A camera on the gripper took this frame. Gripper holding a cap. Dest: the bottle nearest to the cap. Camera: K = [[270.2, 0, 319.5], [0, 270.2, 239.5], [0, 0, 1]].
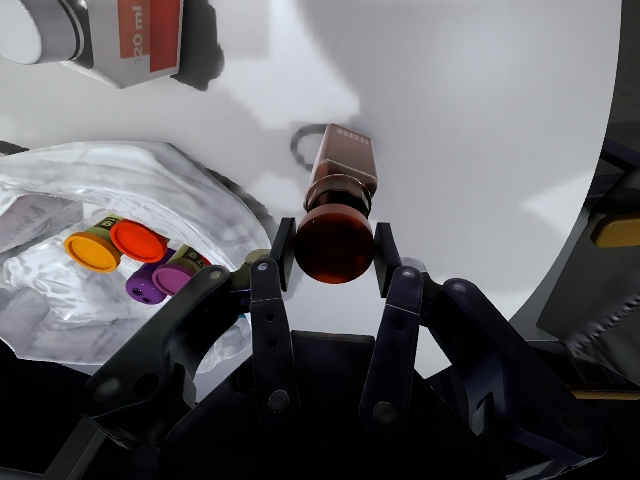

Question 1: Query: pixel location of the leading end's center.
(334, 239)
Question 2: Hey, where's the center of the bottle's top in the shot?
(337, 216)
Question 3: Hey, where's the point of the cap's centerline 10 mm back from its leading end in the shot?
(333, 247)
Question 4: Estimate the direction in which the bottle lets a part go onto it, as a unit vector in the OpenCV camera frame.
[0.10, -0.62, 0.77]
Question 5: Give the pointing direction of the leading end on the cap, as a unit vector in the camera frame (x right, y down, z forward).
[0.07, -0.45, 0.89]
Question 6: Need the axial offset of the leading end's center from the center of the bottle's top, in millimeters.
15.2 mm
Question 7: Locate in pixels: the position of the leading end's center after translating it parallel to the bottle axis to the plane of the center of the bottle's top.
(335, 224)
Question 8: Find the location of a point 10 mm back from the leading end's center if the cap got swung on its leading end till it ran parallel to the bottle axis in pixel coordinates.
(333, 250)
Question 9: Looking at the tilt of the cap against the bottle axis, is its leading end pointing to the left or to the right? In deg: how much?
Left, 1°
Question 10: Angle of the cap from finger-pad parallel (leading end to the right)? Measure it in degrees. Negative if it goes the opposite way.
0
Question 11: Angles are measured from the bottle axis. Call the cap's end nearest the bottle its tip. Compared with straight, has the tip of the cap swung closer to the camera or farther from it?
farther
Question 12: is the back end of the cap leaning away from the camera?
no
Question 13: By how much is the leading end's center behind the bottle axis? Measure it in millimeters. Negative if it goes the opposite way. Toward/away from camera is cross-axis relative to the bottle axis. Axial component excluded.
5.8
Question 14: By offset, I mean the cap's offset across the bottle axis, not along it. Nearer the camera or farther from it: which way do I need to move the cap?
Nearer the camera.
